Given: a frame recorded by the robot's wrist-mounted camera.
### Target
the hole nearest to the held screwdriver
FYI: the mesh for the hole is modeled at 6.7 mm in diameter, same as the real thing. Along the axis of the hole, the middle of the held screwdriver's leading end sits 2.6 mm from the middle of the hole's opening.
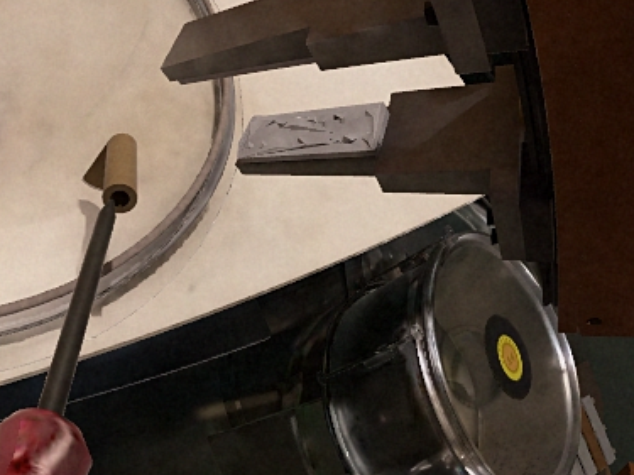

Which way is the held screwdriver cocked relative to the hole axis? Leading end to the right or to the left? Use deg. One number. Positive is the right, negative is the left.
7
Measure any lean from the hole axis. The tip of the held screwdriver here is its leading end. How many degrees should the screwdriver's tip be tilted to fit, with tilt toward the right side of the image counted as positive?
-7°
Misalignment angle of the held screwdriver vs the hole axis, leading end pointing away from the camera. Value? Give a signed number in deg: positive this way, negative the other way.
-1
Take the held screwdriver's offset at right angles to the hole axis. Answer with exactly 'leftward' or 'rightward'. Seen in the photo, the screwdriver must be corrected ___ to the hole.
rightward
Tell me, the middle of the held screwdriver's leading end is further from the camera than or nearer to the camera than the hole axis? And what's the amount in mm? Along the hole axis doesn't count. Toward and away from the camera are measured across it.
Nearer, 0.6 mm
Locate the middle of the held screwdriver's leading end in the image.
(111, 200)
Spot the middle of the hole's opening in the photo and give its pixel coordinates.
(119, 198)
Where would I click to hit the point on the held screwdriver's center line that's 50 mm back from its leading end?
(82, 299)
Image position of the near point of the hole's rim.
(120, 190)
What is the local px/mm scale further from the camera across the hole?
2.5
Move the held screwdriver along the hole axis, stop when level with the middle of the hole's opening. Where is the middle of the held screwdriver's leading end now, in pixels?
(111, 196)
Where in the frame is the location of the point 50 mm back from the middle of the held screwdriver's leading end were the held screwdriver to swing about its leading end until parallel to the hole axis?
(105, 299)
